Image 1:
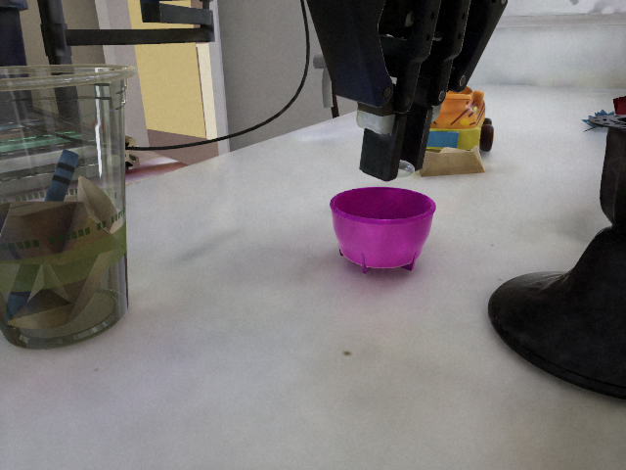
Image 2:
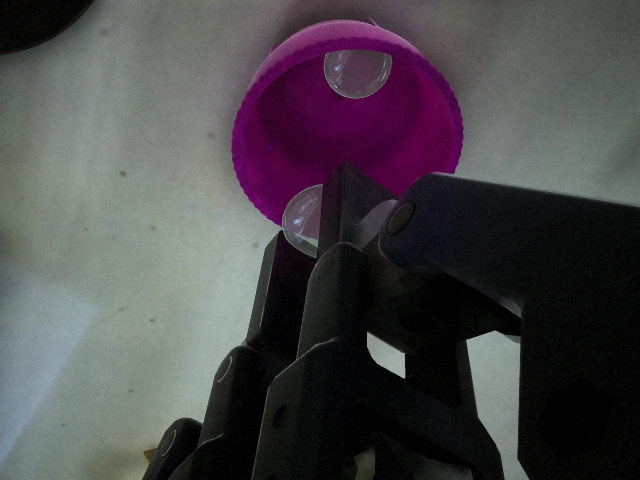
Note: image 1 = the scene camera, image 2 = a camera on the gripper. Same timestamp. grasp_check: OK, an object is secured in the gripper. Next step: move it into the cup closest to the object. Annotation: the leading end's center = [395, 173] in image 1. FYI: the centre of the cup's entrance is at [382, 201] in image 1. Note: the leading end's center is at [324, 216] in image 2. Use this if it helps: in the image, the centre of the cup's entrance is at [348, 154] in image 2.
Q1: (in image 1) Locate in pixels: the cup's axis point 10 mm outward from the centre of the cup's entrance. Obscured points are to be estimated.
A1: [382, 184]
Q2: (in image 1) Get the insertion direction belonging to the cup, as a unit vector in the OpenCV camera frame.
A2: [0.02, 0.92, 0.39]
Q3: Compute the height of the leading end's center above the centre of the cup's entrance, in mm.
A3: 14
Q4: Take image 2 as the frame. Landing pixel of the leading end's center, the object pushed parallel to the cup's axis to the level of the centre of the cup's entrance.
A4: [321, 183]
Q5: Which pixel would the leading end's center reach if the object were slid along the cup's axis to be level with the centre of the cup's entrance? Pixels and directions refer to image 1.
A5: [394, 197]
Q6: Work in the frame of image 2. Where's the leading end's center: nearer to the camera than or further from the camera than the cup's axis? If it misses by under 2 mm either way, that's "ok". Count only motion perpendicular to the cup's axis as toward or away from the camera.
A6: further
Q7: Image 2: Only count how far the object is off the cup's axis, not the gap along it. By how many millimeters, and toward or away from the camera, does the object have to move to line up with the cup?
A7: 8 mm toward the camera.
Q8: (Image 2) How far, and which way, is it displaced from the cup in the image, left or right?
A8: 8 mm left
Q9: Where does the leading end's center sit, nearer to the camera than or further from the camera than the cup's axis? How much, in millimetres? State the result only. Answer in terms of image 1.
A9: 9 mm further
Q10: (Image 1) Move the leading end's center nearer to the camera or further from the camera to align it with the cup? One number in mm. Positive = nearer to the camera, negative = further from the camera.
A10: 9
